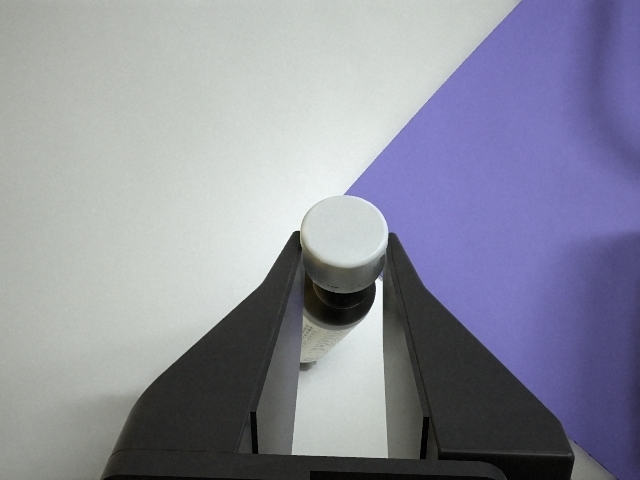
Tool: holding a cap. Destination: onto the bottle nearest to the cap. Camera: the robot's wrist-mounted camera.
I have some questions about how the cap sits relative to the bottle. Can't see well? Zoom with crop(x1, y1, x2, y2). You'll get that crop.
crop(280, 170, 440, 330)
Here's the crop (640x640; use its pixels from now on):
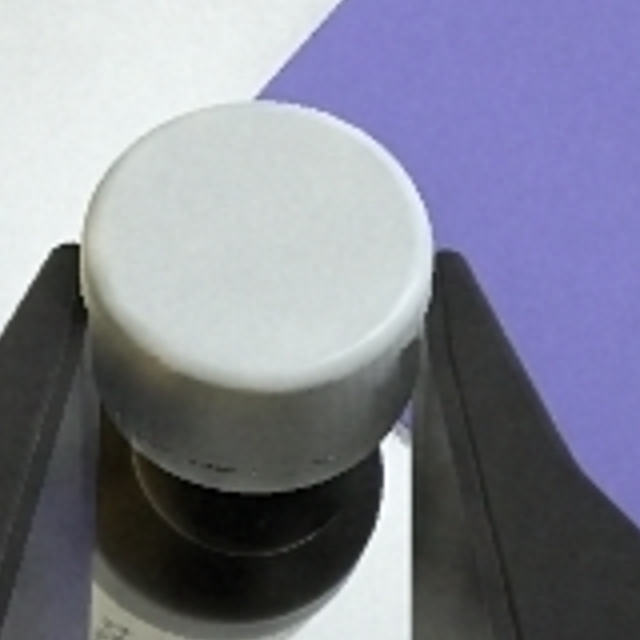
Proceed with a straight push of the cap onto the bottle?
Not yet. Tilt the cap's top 12° right and 12° down in the image, pivoting on its leading end. Shift the cap 3.3 mm right and 0.8 mm down in the image. Then push it straight on.
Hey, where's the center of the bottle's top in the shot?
[257, 426]
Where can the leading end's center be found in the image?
[254, 350]
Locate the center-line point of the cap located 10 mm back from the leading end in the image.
[256, 266]
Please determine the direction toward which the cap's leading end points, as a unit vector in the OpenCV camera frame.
[0.02, 0.54, 0.84]
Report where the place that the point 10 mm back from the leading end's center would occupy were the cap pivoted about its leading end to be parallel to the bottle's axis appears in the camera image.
[290, 298]
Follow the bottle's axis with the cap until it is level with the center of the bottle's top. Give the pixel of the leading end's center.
[211, 412]
